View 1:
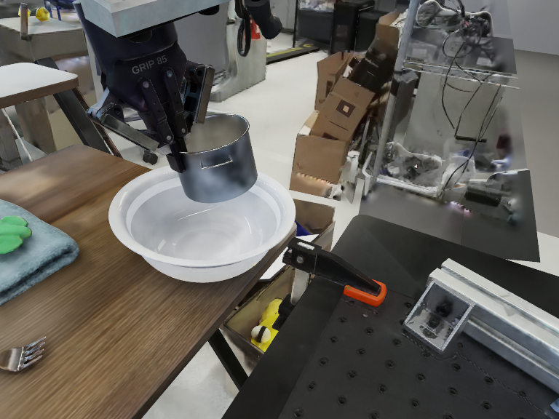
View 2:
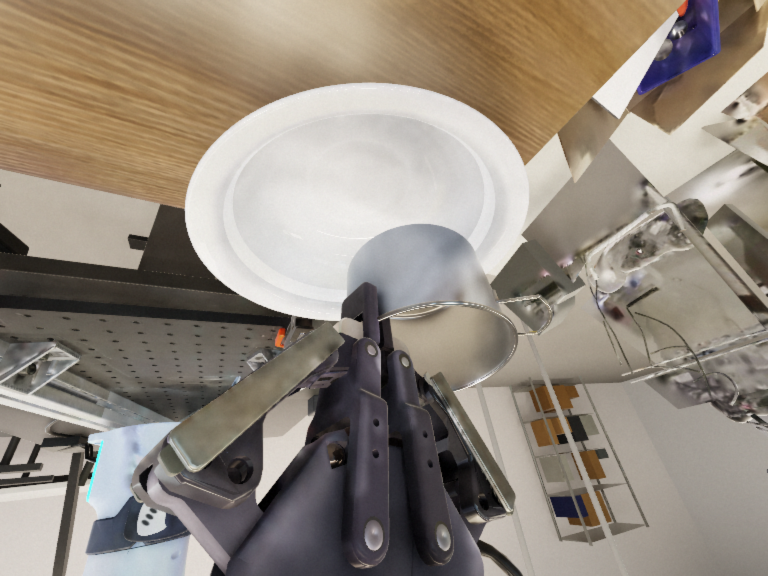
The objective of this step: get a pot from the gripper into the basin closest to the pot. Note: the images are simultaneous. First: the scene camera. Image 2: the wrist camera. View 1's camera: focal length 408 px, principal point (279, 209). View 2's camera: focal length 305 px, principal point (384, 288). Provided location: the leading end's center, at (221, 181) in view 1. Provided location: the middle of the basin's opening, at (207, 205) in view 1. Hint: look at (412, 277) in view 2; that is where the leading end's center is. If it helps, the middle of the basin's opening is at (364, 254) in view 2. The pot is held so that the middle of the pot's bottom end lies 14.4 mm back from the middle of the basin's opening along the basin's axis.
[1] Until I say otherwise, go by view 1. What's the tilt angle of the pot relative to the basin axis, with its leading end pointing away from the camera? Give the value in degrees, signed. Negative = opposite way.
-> 0
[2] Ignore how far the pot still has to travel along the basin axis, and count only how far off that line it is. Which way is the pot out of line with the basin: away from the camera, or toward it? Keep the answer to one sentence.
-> It is out of line away from the camera.
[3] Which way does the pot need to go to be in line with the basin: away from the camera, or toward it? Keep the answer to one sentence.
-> It needs to go toward the camera.
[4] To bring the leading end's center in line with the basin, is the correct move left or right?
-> Left
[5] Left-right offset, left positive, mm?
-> -16.6 mm
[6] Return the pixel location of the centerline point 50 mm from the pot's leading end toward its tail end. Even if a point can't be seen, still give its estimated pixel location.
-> (210, 144)
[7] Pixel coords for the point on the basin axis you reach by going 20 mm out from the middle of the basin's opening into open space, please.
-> (206, 190)
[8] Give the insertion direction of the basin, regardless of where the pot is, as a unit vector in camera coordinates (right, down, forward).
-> [-0.07, 0.83, 0.56]
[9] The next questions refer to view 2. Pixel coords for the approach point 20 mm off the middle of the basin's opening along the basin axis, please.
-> (367, 279)
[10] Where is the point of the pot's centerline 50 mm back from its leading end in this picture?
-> (424, 336)
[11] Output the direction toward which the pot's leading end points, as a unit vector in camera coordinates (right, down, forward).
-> [-0.08, -0.72, 0.69]
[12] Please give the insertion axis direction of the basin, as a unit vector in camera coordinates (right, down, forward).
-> [-0.12, -0.85, 0.52]
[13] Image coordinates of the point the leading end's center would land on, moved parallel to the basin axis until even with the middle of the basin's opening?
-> (408, 260)
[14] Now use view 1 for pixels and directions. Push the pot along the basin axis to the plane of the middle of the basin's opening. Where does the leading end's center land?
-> (221, 191)
